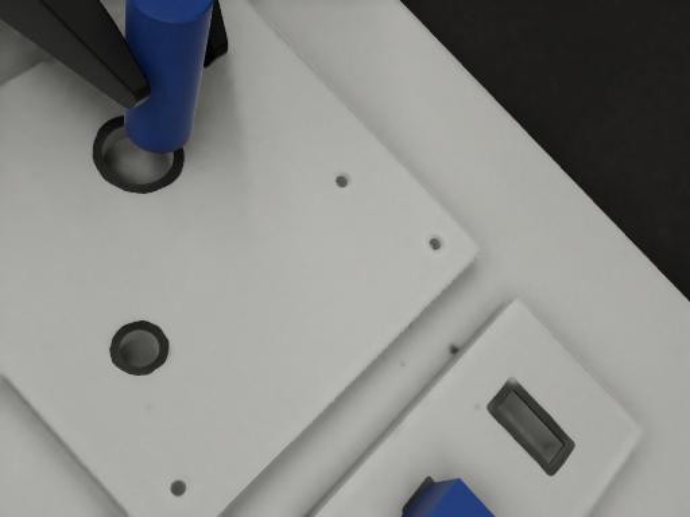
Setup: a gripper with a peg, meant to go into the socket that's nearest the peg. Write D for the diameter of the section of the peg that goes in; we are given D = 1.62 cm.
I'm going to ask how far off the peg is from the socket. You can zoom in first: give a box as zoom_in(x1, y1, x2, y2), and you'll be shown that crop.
zoom_in(30, 0, 340, 310)
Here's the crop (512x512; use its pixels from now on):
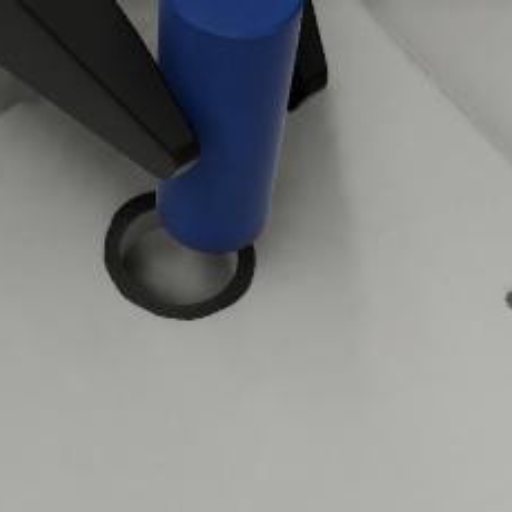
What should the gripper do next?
Tilt the peg's top 2° right, pivoting on its lower end. Move the peg 3.8 mm left and 4.9 mm towards the camera. Then slide it straight in.
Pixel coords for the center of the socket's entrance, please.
(179, 253)
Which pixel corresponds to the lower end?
(213, 207)
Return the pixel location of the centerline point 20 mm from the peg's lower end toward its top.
(220, 128)
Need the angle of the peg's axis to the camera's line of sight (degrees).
31
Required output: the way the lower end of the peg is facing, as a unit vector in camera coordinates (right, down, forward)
[-0.27, 0.37, 0.89]
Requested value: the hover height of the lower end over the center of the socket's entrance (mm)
6.7
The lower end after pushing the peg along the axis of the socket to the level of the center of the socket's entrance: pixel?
(209, 229)
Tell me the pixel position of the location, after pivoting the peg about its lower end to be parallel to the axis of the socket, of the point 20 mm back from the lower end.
(225, 132)
